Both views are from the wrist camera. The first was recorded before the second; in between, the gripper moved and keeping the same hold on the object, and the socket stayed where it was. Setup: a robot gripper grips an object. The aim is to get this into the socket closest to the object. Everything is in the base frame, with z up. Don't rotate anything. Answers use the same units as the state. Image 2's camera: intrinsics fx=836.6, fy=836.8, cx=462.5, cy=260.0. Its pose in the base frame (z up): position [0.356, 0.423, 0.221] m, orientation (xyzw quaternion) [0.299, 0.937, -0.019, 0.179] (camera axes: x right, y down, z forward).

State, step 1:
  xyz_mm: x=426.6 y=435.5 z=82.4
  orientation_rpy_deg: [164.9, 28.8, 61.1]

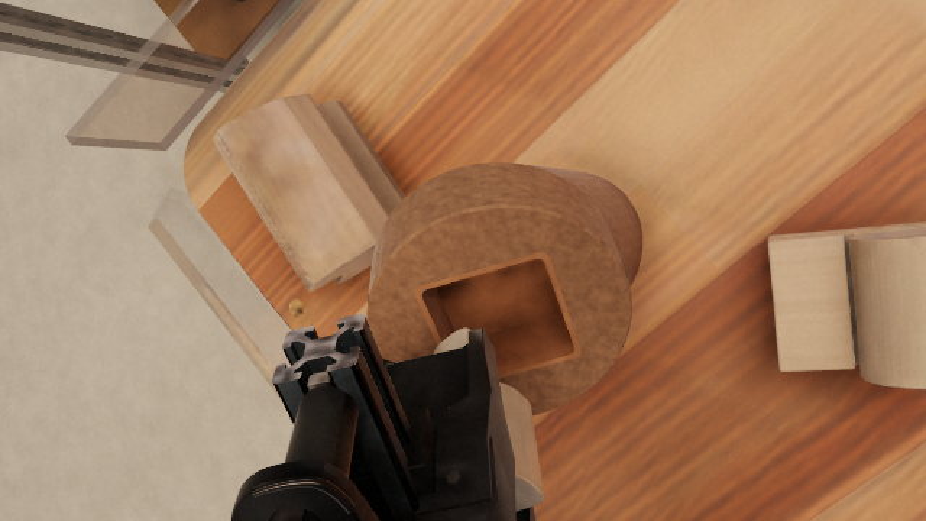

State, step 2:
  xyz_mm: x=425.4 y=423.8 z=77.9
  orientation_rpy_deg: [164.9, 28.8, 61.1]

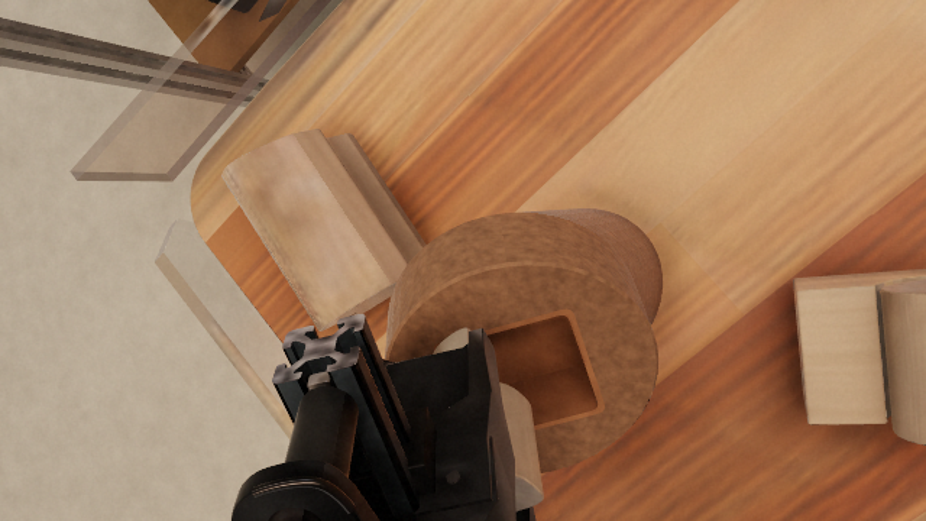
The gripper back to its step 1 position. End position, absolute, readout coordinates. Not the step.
x=426.6 y=435.5 z=82.4

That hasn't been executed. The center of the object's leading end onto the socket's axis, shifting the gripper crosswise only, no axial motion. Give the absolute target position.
x=413.4 y=430.5 z=73.2
